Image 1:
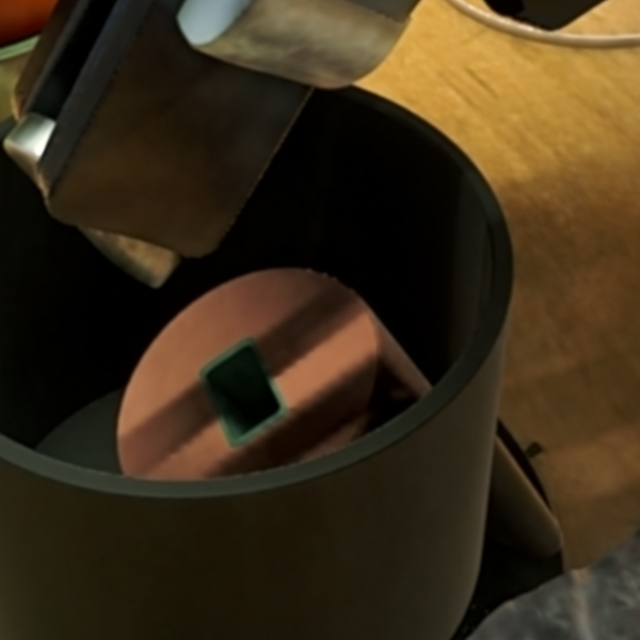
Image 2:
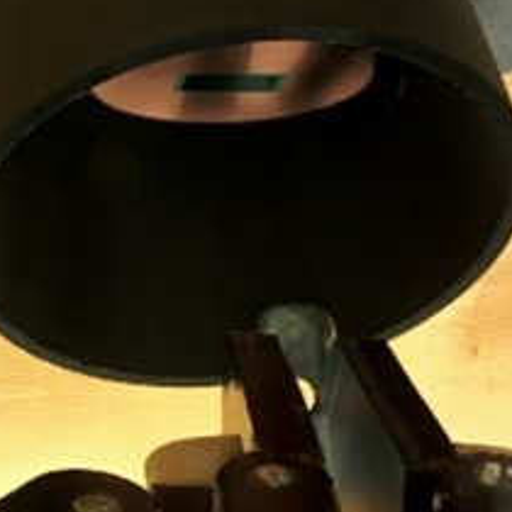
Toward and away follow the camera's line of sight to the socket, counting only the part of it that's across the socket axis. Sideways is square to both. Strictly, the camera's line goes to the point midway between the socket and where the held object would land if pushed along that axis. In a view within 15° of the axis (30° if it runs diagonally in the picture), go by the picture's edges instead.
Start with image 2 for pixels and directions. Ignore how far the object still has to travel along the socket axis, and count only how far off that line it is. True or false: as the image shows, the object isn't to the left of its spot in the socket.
True
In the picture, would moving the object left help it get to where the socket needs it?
Yes
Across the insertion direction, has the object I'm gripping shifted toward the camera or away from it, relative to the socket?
It has shifted toward the camera.
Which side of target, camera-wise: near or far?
Near.
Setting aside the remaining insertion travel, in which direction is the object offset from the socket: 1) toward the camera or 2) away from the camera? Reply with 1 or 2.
1
